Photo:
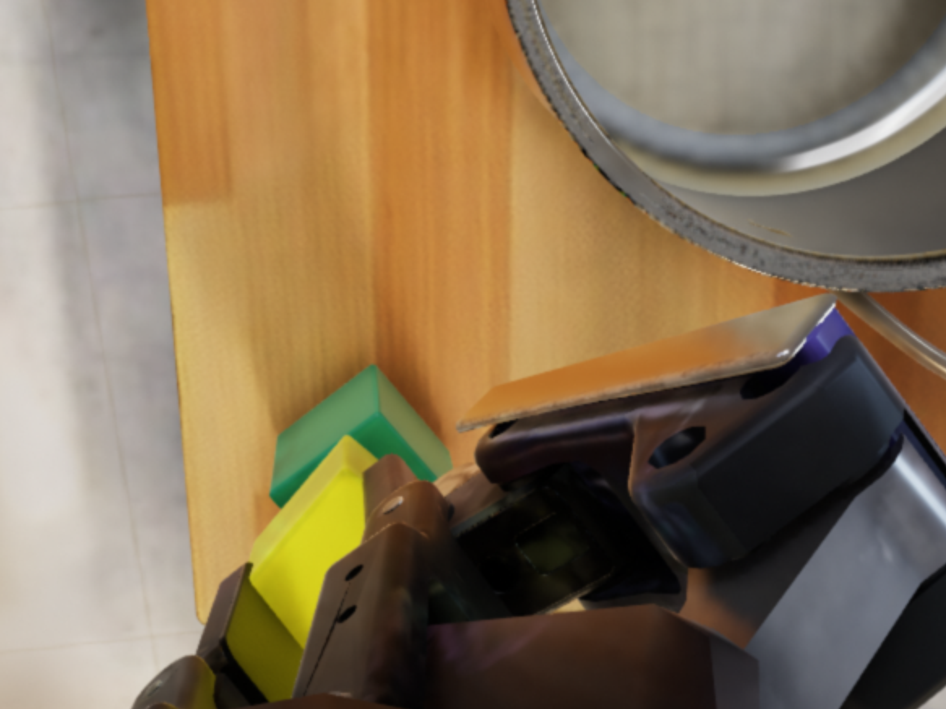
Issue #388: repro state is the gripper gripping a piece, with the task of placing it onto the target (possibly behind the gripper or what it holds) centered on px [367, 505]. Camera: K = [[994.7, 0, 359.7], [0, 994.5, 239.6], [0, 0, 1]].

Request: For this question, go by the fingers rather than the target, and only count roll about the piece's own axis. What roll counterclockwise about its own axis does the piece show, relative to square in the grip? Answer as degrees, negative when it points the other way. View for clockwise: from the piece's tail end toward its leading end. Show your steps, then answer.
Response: Across its leading end, its midline runs from [299, 487] to [410, 580]
Square in the fingers, that would run from [310, 476] to [399, 591]
So it's rolled about 12° counterclockwise
Answer: 12

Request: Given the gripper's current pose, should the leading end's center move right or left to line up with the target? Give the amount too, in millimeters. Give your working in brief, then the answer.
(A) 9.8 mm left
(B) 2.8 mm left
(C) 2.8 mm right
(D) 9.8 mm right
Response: Leading end at [355, 533], target at [367, 505]
Gap along the axis ≈ 4.4 mm
Pushed straight on, it lands at [354, 522]
Its miss has a component of 13.7 px left
Scale that way ≈ 4.88 px/mm
Offset = 13.7 / 4.88 = 2.8 mm
Answer: C

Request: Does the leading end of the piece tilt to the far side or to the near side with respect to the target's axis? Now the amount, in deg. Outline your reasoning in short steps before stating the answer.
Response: If it were straight, the piece would be seen about 30° from end-on
It's seen about 17° from end-on
Its tail end leans 30 - 17 = 13° to the near side, so its leading end points to the far side
Answer: 13° to the far side

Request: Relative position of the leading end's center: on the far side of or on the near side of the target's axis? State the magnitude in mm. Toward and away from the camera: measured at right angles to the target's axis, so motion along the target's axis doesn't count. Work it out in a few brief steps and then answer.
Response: Leading end at [355, 533], target at [367, 505]
Gap along the axis ≈ 4.4 mm
Pushed straight on, it lands at [354, 522]
Its miss has a component of 16.8 px to the far side
Scale that way ≈ 4.43 px/mm
Offset = 16.8 / 4.43 = 3.8 mm
Answer: 3.8 mm to the far side

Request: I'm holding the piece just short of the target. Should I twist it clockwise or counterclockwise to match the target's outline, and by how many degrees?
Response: Clockwise, 11 degrees.
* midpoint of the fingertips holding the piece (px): [338, 553]
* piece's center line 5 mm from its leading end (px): [354, 541]
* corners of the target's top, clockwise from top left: [267, 496], [378, 412], [466, 514], [356, 593]
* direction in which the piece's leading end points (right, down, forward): [0.00, -0.01, 1.00]
